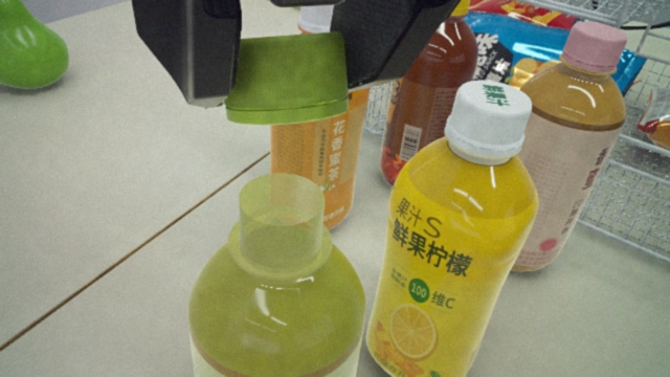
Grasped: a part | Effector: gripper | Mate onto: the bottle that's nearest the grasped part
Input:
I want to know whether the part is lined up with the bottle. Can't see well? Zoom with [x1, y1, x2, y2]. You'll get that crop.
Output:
[120, 0, 460, 340]
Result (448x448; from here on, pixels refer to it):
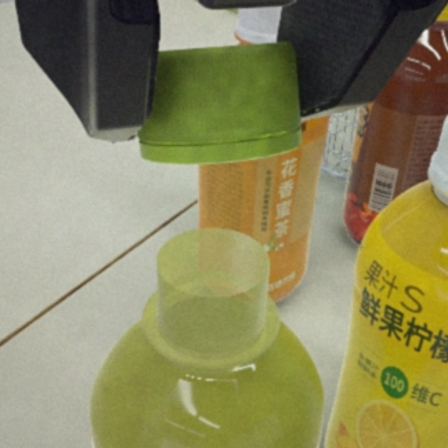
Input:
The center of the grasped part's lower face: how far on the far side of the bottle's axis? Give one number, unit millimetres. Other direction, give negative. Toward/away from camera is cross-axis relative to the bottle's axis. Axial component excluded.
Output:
-4.5
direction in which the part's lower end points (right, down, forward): [0.07, 0.95, 0.29]
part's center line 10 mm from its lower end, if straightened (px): [223, 99]
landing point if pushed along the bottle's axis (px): [218, 273]
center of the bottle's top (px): [213, 260]
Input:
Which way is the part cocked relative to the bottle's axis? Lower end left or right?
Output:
right
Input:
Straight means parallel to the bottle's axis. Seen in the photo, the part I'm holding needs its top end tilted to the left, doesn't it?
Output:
No
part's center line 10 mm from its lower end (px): [216, 94]
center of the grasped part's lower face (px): [222, 150]
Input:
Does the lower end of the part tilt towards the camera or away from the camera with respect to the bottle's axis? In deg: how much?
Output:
towards, 20°
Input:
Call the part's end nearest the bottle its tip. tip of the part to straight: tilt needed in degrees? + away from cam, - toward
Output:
+20°
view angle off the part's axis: 82°
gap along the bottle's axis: 29.1 mm
